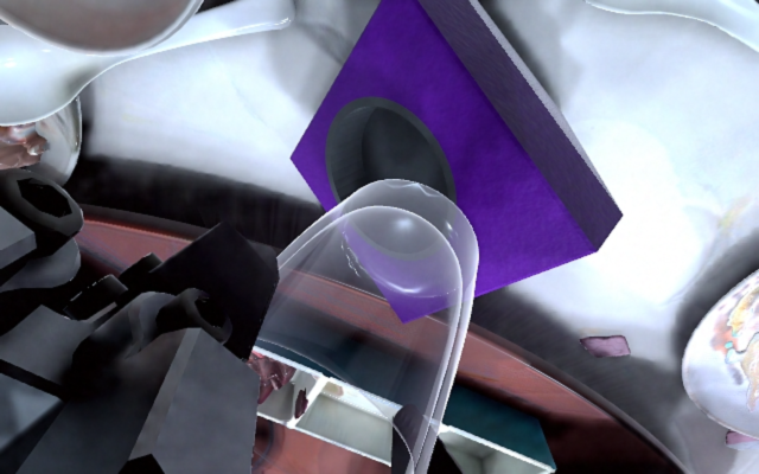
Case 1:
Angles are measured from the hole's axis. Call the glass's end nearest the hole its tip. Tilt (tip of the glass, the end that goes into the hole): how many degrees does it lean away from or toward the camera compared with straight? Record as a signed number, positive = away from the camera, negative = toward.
14°
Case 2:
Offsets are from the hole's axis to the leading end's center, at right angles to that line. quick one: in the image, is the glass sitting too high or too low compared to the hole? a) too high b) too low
b
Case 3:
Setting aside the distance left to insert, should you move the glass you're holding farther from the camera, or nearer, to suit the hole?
Farther
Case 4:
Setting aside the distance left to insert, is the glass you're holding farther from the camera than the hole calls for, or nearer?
Nearer
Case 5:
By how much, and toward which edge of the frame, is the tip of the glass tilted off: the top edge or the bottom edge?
14° toward the top edge
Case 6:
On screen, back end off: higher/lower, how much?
Lower, 14°
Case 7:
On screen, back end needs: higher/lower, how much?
Higher, 14°
